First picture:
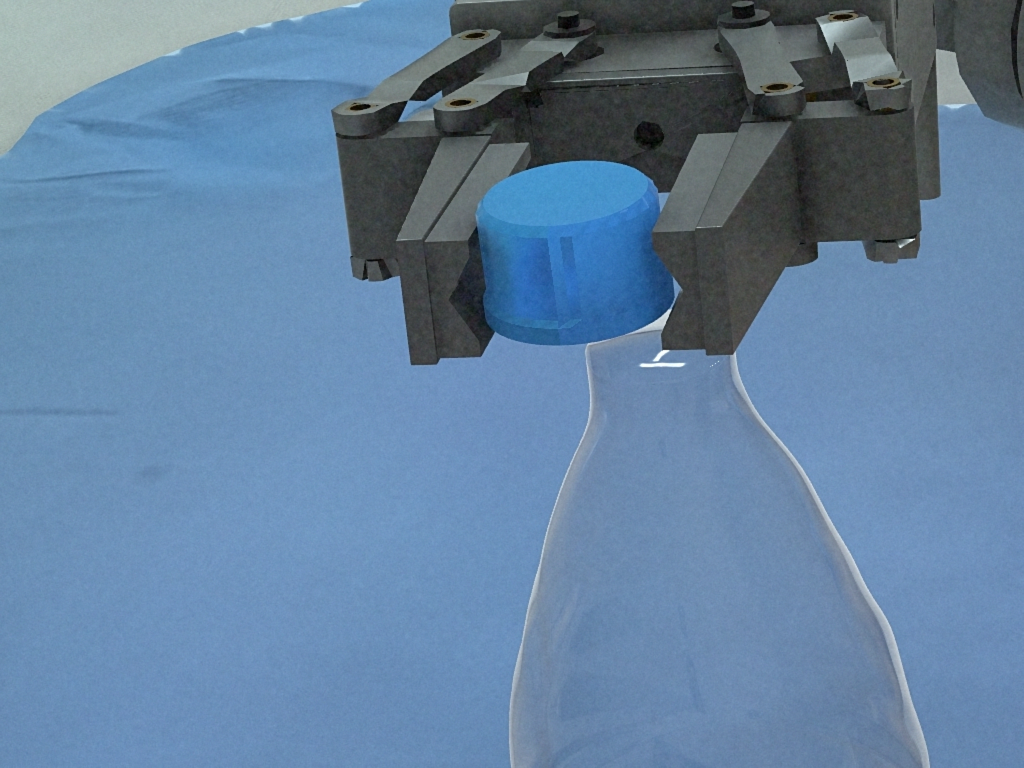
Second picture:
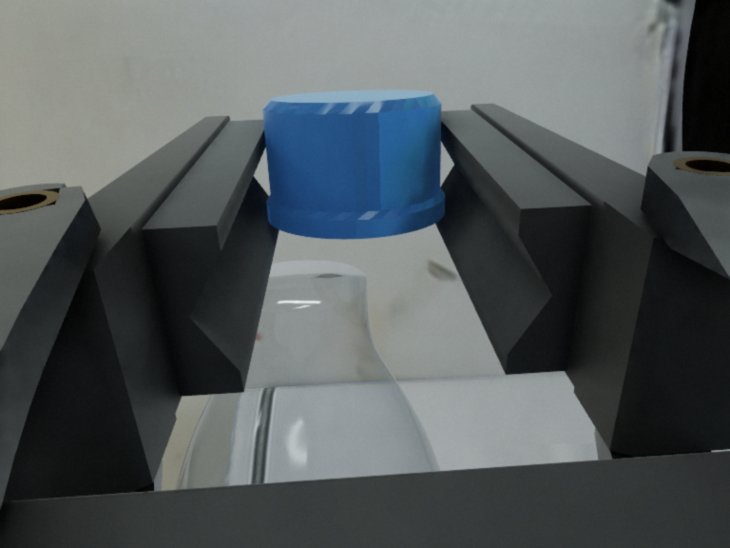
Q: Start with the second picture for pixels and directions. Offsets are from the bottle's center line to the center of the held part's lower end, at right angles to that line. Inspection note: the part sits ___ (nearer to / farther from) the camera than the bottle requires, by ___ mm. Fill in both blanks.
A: Farther from, 4.8 mm
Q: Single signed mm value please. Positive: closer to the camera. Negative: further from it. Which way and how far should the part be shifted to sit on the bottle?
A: 4.8
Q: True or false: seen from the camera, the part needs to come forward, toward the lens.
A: True
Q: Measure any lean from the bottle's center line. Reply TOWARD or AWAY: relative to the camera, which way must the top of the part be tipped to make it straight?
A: AWAY
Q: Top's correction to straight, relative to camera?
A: 3° away from the camera.
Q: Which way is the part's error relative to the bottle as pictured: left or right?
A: Right
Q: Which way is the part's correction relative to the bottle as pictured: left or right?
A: Left
